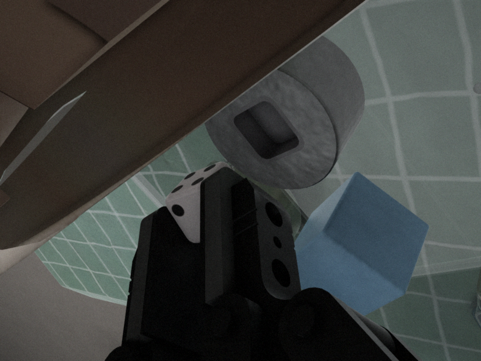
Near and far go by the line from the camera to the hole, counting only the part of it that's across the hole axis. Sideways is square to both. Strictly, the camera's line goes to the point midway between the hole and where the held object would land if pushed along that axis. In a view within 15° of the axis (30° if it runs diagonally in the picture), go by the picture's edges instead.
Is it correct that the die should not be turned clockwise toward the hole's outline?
Yes
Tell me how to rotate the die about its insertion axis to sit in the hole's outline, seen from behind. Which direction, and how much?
Counterclockwise, 7 degrees
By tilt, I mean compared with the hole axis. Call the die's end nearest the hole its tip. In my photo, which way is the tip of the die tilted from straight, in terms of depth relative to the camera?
Away from the camera
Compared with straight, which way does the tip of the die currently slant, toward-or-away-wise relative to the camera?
Away from the camera
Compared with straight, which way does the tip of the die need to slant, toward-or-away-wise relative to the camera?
Toward the camera
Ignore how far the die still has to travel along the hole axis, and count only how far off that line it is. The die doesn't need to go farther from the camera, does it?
Yes, it does.
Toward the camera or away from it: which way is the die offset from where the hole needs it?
Toward
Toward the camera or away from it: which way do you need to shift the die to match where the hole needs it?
Away
